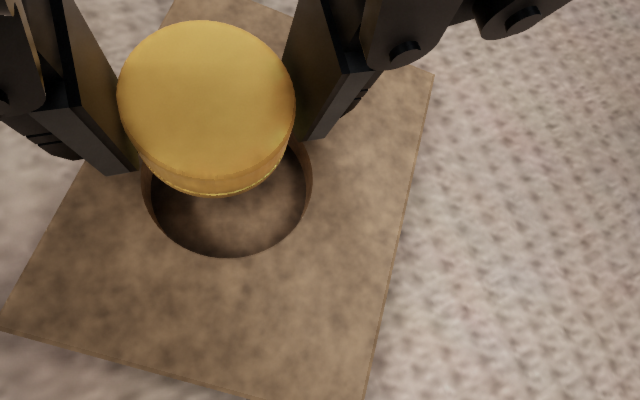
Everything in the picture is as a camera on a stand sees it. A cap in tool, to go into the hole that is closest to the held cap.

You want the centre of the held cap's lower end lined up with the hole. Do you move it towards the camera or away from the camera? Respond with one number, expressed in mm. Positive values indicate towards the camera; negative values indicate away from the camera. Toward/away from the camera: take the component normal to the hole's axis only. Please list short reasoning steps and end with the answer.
Lower end at (214, 126), hole at (230, 174)
Gap along the axis ≈ 3.6 mm
Pushed straight in, it lands at (215, 132)
Its miss has a component of 43.3 px away from the camera
Scale that way ≈ 3.37 px/mm
Offset = 43.3 / 3.37 = 12.8 mm
Answer: 12.8
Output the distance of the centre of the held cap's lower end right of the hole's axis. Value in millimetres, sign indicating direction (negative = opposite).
-2.8
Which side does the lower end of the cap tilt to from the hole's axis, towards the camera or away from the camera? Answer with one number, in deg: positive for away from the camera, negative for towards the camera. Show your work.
If it were straight, the cap would be seen about 27° from end-on
It's seen about 23° from end-on
Its top leans 27 - 23 = 4° towards the camera, so its lower end points away from the camera
Answer: 4
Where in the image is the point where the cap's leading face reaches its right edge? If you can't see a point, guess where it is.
(287, 122)
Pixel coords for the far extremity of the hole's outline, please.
(222, 100)
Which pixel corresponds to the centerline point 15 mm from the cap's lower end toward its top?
(211, 100)
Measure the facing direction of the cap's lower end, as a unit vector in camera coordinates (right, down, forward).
[-0.23, 0.21, 0.95]
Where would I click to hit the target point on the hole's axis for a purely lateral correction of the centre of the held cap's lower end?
(230, 169)
